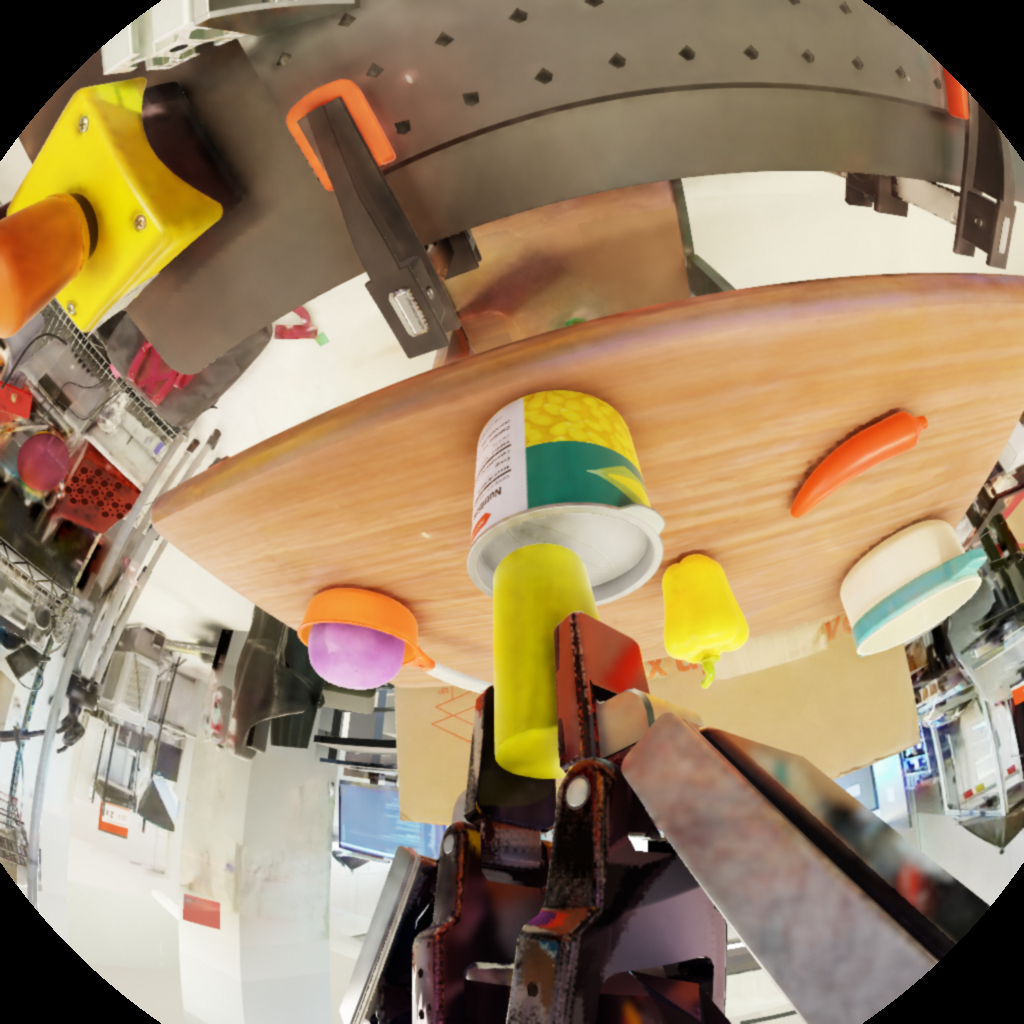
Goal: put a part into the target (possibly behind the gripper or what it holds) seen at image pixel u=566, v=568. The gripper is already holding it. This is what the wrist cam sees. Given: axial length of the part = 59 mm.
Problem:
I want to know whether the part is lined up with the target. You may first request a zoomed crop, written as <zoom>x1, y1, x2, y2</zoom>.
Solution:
<zoom>350, 410, 800, 860</zoom>
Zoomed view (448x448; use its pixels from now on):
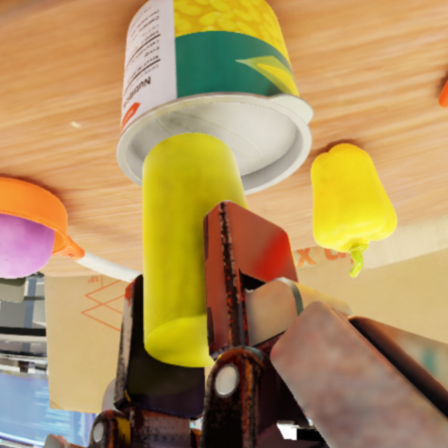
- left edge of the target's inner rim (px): (128, 164)
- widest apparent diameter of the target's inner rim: 176 px
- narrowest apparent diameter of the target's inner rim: 92 px
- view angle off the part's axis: 42.2 degrees
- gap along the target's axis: 7 mm
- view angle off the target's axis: 59.1 degrees
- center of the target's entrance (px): (215, 158)

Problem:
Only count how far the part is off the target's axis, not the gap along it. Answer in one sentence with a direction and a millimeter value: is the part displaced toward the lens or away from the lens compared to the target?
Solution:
It is displaced 6 mm toward the lens.

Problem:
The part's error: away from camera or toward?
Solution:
Toward the camera.

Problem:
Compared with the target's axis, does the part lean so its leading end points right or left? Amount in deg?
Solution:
left, 3.7 degrees

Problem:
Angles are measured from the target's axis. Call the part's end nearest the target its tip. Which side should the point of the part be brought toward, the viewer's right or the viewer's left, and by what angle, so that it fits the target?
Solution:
The viewer's right, 3.7°

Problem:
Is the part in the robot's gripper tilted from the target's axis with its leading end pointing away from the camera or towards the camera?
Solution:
away

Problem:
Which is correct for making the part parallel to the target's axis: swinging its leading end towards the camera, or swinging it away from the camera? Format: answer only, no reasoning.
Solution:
towards
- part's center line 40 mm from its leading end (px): (202, 275)
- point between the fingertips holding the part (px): (201, 258)
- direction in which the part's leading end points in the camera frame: [-0.03, -0.54, 0.84]

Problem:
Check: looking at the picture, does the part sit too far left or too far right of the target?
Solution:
Too far left

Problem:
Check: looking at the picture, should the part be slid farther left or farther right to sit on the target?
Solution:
Farther right
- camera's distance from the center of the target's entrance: 14.3 cm
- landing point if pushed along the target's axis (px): (188, 151)
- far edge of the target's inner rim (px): (215, 196)
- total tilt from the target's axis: 18.5 degrees
